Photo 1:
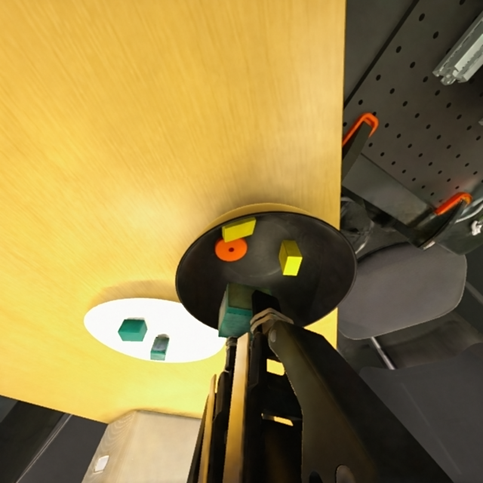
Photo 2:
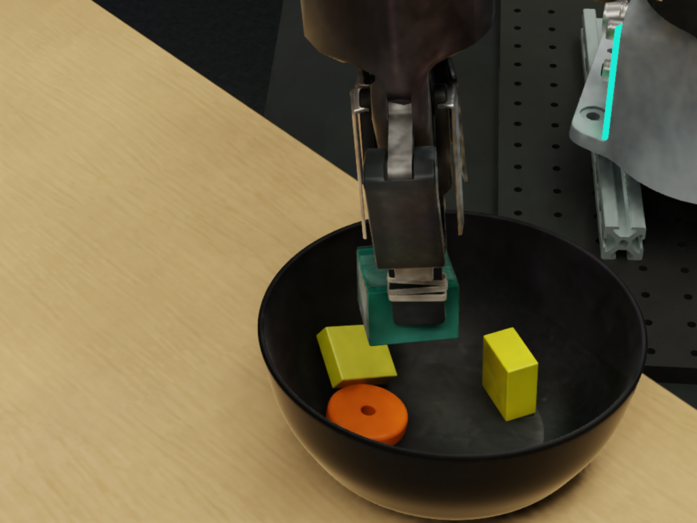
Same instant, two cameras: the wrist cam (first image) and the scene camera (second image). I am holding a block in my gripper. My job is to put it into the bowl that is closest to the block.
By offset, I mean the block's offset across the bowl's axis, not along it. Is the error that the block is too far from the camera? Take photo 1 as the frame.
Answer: No
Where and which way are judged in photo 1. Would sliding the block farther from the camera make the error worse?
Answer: No
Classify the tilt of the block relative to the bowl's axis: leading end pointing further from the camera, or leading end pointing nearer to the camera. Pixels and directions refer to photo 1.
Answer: further
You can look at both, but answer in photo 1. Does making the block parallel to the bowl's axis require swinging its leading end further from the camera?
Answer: no
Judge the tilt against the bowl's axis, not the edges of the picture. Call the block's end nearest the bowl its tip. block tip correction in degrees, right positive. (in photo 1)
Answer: 1.8
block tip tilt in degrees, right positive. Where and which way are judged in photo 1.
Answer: -1.8
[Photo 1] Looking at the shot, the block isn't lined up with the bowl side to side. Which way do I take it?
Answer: Right
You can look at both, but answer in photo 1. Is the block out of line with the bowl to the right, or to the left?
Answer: left
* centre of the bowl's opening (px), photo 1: (265, 291)
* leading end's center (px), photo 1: (243, 299)
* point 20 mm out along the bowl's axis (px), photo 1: (269, 310)
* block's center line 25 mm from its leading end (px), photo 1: (245, 323)
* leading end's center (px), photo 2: (406, 319)
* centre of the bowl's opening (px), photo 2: (452, 324)
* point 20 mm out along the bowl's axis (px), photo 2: (454, 288)
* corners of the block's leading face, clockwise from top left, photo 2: (356, 300), (443, 292), (458, 339), (368, 347)
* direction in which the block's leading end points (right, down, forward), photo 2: [0.02, 0.86, 0.52]
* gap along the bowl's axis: 0.9 cm
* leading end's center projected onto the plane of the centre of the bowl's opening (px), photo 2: (406, 335)
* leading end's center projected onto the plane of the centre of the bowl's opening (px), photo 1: (243, 291)
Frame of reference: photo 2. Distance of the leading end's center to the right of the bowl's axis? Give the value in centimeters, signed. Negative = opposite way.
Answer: -2.0
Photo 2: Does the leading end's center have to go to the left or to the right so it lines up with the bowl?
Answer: right
